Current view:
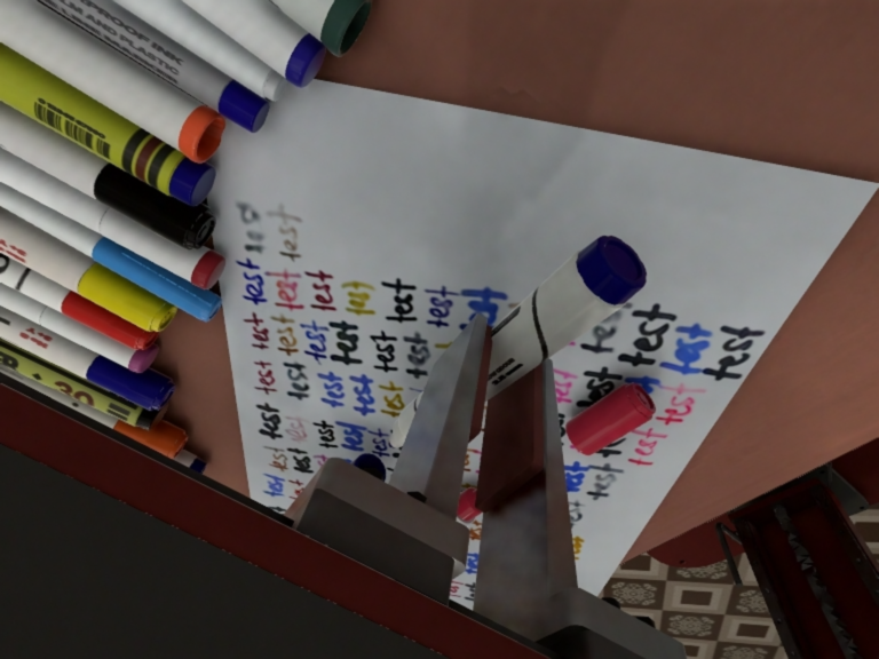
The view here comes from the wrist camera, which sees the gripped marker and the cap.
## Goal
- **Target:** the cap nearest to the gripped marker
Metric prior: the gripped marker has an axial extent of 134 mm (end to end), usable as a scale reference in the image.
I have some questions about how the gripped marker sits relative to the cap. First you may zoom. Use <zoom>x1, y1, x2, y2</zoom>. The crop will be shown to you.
<zoom>340, 370, 460, 490</zoom>
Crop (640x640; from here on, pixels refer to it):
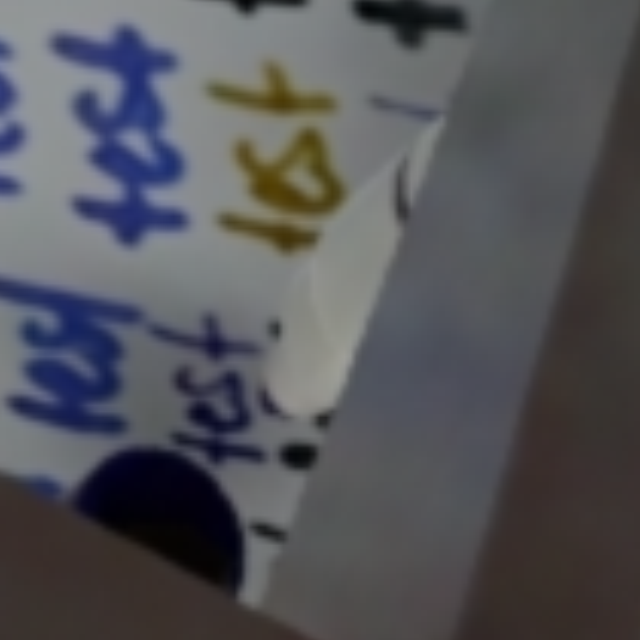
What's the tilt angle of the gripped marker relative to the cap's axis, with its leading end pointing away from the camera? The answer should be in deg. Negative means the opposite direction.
16
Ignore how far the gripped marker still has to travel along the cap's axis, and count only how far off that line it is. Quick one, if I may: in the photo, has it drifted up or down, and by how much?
Up, 3.0 mm
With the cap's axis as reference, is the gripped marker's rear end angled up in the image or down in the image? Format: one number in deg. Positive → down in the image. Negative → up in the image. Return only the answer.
0
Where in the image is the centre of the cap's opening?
[167, 533]
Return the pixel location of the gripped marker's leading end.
[267, 405]
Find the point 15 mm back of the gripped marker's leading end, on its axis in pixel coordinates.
[342, 345]
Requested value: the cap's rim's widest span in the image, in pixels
165 px
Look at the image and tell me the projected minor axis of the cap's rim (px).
127 px
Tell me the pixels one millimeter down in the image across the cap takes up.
12.1
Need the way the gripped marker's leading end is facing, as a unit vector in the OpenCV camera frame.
[-0.46, 0.48, 0.75]
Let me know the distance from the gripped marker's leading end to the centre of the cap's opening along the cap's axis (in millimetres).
16.4 mm
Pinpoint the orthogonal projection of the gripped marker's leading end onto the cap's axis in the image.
[277, 446]
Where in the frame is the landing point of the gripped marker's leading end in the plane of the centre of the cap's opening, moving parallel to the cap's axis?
[159, 493]
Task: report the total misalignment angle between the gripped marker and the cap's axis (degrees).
16°
